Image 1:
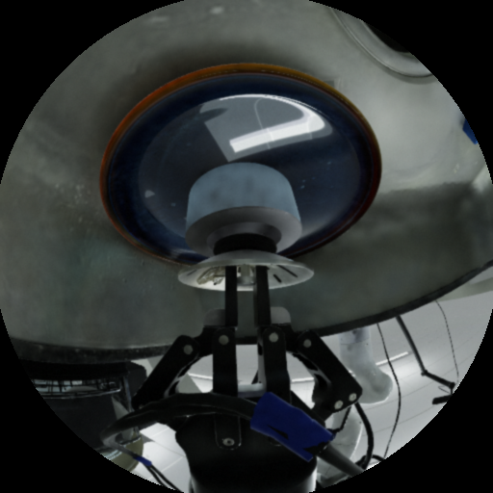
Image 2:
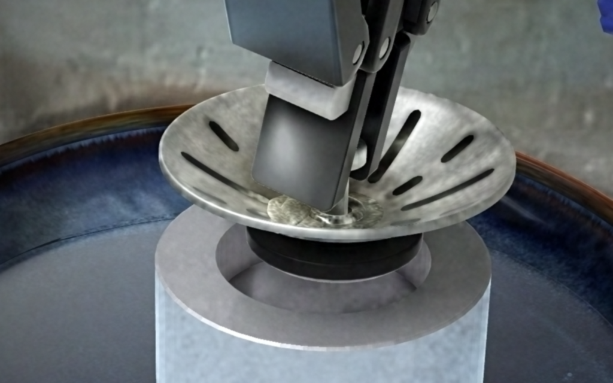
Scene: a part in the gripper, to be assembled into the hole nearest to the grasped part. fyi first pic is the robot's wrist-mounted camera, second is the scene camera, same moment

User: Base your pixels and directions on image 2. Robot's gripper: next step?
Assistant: Tilt the part's back end 3° nearer to the camera, pivoting on its leading end. Shift the part 2 mm to the left and 1 mm further from the camera. Then push it straight in.
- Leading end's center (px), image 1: (244, 243)
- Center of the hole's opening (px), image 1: (244, 241)
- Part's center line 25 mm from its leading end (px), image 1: (245, 280)
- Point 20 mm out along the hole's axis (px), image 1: (247, 269)
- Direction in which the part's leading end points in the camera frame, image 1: [-0.03, -0.93, 0.37]
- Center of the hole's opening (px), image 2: (323, 255)
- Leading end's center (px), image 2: (333, 249)
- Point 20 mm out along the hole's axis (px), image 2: (325, 182)
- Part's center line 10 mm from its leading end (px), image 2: (335, 211)
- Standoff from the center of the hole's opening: 2 mm
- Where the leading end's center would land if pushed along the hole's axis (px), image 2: (333, 258)
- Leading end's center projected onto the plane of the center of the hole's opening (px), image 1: (244, 240)
